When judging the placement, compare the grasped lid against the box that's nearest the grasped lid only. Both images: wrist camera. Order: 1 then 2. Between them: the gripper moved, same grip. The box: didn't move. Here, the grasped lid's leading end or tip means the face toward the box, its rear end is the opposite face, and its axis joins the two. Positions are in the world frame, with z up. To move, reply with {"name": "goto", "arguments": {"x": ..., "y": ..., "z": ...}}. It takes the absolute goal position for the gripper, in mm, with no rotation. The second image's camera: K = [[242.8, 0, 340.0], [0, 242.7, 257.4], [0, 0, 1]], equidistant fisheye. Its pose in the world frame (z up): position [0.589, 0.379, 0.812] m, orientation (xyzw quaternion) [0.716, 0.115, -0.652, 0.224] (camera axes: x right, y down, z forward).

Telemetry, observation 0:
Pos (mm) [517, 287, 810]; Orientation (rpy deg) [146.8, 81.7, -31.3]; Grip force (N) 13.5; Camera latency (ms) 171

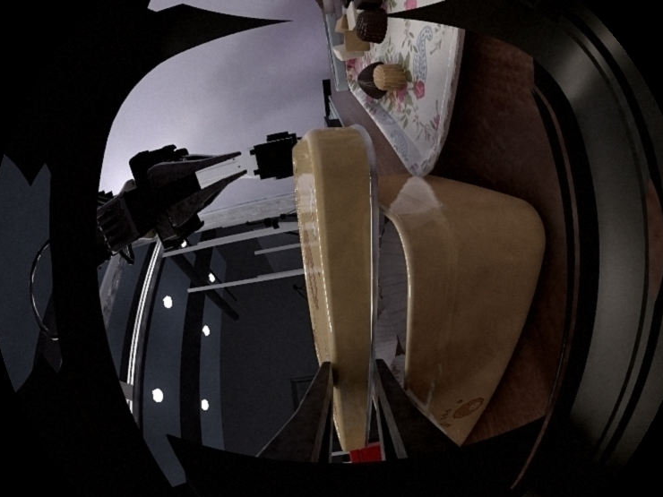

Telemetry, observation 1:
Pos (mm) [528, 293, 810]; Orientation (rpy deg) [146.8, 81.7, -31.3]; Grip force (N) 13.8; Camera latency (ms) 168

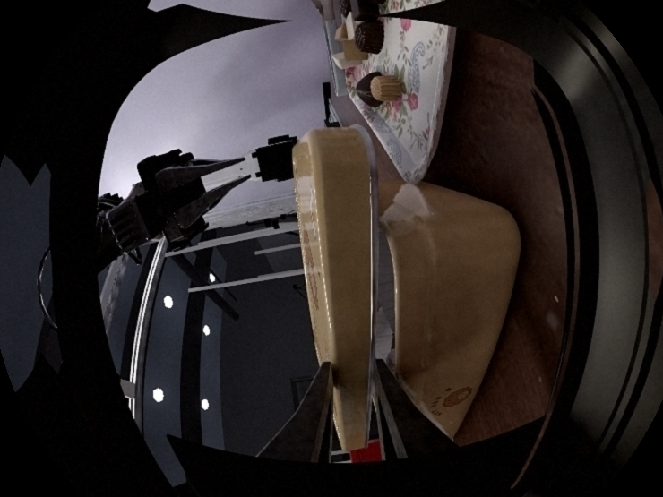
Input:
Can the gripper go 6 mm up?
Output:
{"name": "goto", "arguments": {"x": 528, "y": 293, "z": 816}}
